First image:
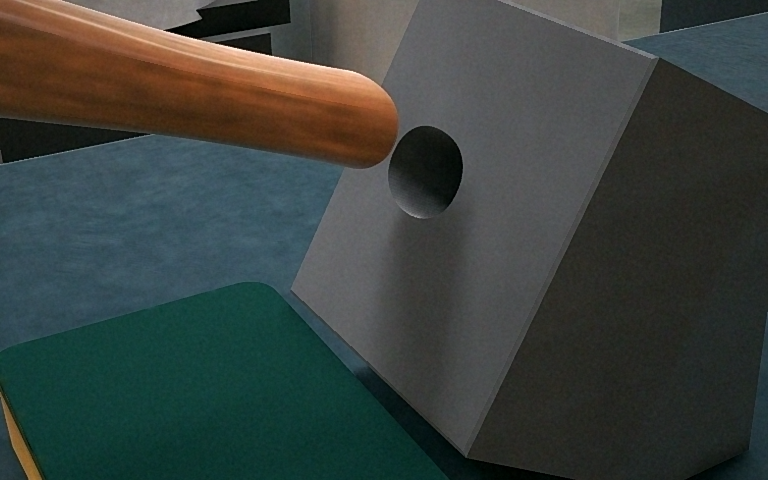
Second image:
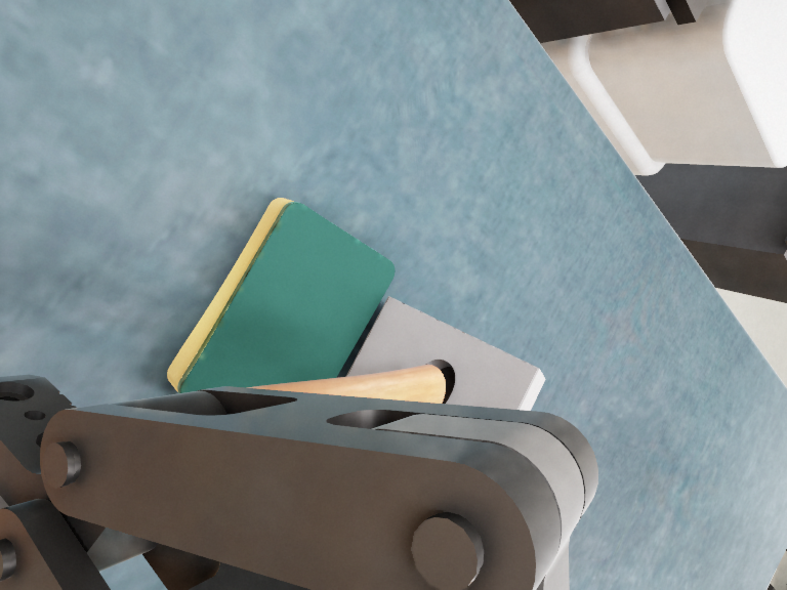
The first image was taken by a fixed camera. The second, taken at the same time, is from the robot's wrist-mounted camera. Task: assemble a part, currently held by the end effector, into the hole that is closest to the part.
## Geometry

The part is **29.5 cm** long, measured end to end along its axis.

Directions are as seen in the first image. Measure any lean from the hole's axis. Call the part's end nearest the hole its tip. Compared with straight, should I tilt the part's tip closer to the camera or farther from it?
Closer to the camera.

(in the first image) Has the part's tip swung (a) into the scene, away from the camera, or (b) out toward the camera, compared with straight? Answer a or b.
a

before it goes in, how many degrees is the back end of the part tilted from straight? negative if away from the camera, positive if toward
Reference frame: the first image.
+15.5°

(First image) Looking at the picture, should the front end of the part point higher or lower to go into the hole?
lower

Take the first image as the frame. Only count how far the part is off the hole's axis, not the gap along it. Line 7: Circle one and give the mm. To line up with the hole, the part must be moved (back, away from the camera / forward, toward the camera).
Back, away from the camera, 4.4 mm

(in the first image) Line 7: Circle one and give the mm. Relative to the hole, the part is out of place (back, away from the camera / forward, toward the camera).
Forward, toward the camera, 4.4 mm

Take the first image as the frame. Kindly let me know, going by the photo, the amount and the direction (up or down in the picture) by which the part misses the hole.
Up, 5.4 mm
